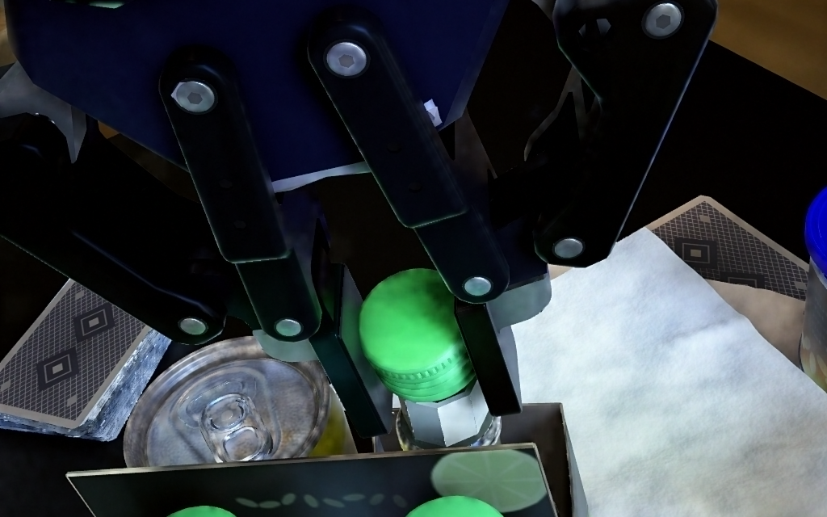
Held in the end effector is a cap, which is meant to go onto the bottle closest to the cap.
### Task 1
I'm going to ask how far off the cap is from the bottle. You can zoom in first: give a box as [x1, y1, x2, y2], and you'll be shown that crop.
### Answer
[340, 270, 520, 450]
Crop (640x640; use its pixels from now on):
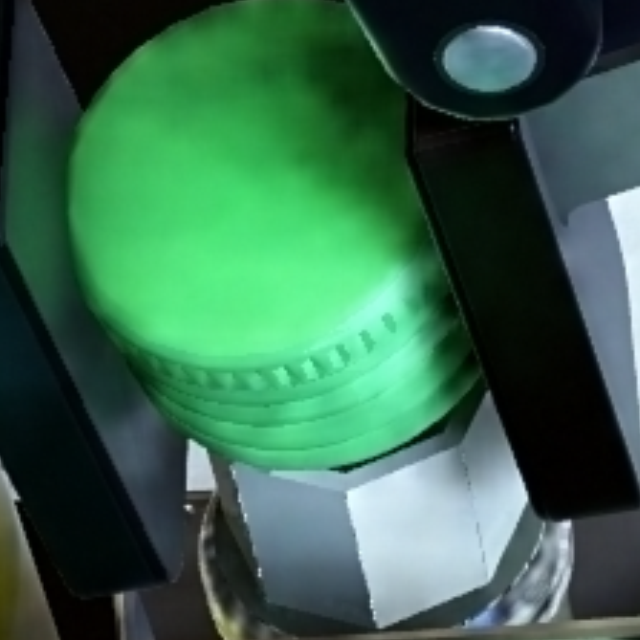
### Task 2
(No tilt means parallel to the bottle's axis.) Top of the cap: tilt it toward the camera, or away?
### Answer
Away
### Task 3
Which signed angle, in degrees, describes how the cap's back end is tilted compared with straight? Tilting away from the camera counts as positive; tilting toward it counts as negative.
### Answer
-15°
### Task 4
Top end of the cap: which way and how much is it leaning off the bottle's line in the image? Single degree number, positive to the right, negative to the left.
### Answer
-9°
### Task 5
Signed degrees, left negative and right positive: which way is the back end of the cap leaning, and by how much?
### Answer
-9°
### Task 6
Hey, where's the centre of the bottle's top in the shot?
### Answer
(345, 370)
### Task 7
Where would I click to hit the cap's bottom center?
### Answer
(325, 291)
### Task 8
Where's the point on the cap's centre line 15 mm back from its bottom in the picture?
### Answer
(260, 184)
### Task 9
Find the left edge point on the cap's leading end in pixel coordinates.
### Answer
(135, 350)
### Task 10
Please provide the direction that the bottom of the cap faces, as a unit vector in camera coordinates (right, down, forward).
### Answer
[0.27, 0.50, 0.82]
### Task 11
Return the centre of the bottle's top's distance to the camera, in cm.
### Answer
24.5 cm
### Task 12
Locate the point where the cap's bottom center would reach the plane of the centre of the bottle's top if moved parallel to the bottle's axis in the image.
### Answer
(343, 370)
